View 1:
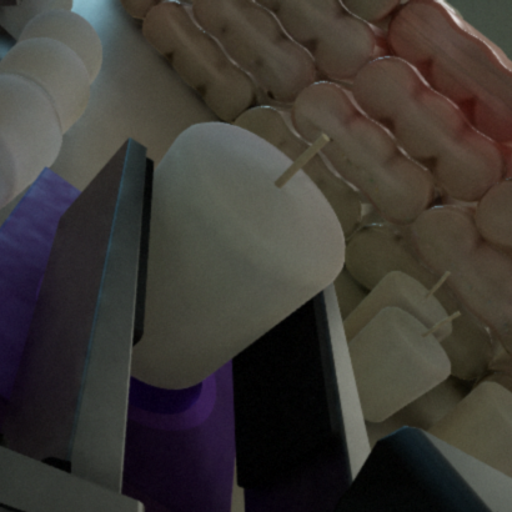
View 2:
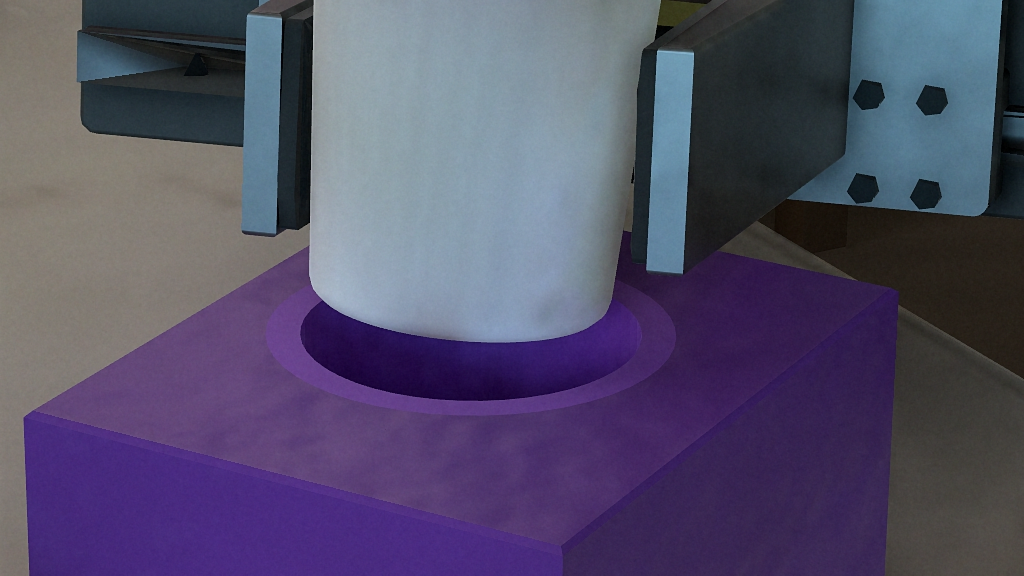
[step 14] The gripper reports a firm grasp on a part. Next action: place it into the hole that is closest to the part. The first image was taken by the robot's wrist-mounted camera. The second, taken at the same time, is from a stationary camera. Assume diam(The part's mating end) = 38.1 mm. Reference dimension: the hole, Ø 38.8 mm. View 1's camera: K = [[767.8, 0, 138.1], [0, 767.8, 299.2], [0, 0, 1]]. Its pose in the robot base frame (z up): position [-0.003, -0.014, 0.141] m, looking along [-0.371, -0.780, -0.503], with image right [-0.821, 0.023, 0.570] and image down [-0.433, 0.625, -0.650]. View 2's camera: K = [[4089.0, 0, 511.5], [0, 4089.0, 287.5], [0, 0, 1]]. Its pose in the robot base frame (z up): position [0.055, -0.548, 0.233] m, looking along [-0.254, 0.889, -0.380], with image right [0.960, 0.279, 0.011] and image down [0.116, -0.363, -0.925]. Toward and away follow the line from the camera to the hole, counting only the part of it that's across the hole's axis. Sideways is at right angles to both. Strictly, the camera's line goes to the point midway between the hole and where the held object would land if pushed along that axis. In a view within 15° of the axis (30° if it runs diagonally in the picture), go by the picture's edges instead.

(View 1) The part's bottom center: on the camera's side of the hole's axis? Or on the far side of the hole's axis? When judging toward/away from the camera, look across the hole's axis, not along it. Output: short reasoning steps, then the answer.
View 1: bottom at (145, 324), hole at (130, 339)
View 2: bottom at (458, 302), hole at (471, 331)
Let g be the gap along the axis, d the offset away from view 1's camera, and s the offset to the right in view 1
s ≈ 0.1 mm
In view 1 it looks 4.5 mm out along the axis: 0.84 g + 0.54 d = 4.5
In view 2 it looks 3.3 mm out along the axis: 0.92 g - 0.28 d + 0.27 s = 3.3
Solving: g = 4.1 mm, d = 1.9 mm
Answer: far side

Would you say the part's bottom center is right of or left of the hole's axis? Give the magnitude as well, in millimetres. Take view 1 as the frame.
right, 0.1 mm

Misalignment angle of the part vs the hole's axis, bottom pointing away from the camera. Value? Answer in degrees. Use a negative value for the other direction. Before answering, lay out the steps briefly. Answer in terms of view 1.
If it were straight, the part would be seen about 59° from end-on
It's seen about 51° from end-on
Its tail end leans 59 - 51 = 8° towards the camera, so its bottom points away from the camera
Answer: 8

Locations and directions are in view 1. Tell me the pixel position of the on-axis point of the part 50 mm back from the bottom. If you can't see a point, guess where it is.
(297, 163)

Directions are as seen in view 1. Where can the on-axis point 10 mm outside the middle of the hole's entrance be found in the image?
(157, 309)

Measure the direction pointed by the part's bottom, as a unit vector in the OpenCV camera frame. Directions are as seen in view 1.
[-0.53, 0.58, 0.62]

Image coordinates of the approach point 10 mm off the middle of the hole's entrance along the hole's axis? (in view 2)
(471, 250)

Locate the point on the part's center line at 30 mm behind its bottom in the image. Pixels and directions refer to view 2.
(482, 44)

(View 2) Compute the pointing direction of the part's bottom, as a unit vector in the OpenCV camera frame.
[-0.09, 0.96, 0.27]

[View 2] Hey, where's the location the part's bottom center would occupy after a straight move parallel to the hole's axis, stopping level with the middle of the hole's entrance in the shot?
(458, 335)

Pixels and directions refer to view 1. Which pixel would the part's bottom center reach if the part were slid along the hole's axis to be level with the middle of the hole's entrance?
(134, 336)
